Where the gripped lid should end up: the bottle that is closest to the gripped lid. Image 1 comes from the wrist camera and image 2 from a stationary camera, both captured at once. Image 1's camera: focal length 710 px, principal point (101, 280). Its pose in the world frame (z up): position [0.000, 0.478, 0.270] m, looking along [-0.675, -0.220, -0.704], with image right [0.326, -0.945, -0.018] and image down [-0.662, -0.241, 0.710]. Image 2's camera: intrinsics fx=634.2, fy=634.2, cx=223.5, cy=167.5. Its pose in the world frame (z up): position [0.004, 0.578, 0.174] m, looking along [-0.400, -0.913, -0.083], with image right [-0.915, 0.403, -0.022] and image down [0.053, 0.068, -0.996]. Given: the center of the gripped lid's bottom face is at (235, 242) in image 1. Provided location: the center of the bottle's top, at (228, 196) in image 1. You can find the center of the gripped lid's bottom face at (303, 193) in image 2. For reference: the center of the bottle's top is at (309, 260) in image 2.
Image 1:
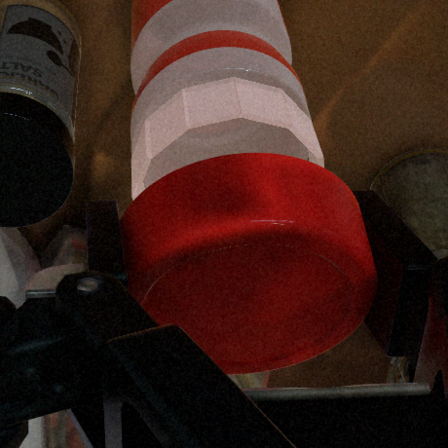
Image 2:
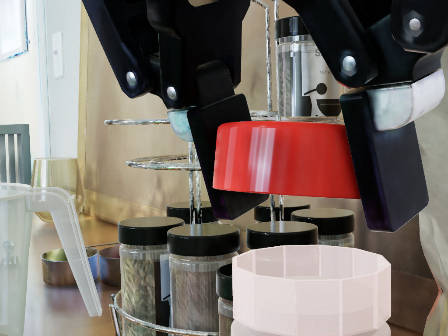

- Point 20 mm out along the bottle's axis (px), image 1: (238, 250)
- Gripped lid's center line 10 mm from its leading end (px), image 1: (240, 277)
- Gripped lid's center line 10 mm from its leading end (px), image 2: (305, 160)
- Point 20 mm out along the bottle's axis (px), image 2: (308, 195)
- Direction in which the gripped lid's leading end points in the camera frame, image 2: [-0.06, 1.00, 0.00]
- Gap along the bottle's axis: 21.2 mm
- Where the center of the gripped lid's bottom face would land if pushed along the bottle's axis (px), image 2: (304, 263)
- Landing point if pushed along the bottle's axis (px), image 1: (225, 184)
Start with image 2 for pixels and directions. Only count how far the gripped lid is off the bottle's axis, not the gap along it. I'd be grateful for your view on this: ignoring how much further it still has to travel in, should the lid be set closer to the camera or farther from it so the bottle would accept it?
farther
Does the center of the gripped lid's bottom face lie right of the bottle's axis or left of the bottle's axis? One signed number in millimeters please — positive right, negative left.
-1.3
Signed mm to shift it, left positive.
-1.3 mm
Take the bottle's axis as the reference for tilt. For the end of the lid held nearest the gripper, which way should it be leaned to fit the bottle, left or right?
left
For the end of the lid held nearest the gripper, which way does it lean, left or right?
right
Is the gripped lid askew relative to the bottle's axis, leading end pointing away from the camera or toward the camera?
Toward
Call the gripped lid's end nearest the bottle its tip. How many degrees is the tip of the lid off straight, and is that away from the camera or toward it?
5°, toward the camera
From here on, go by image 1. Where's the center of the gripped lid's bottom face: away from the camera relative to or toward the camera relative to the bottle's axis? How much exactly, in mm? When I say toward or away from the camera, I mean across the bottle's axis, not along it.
Toward, 3.9 mm
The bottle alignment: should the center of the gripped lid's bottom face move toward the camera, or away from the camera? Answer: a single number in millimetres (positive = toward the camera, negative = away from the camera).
-3.9
